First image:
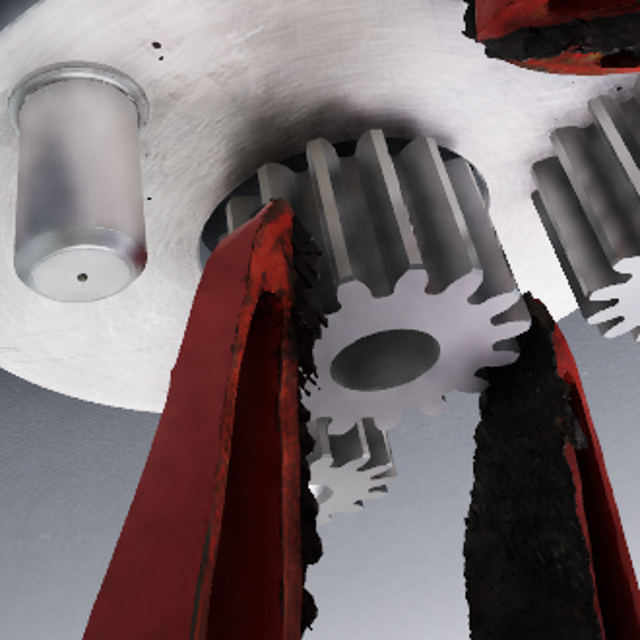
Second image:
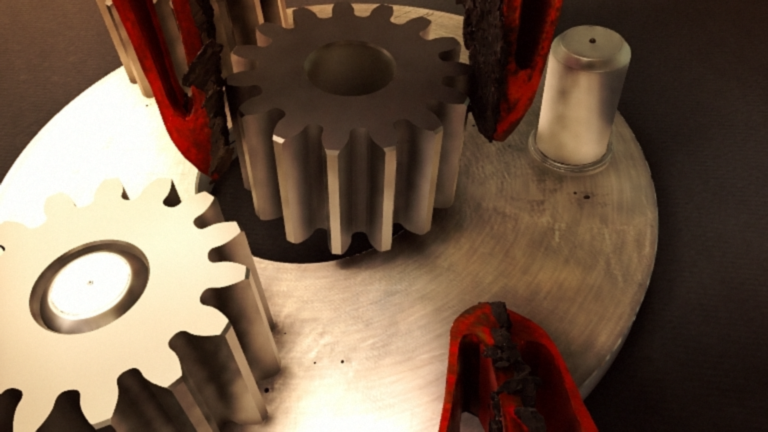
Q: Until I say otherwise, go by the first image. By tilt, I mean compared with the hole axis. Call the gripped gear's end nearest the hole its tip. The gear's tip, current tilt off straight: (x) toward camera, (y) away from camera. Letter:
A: y
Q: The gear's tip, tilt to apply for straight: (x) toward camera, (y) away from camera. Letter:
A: x
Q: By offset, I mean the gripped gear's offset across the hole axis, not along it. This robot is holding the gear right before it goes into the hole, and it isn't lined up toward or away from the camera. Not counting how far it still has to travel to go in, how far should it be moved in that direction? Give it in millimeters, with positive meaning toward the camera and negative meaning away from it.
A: -10.0 mm
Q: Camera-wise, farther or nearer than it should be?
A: Nearer
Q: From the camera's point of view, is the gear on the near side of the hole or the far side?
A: The near side.
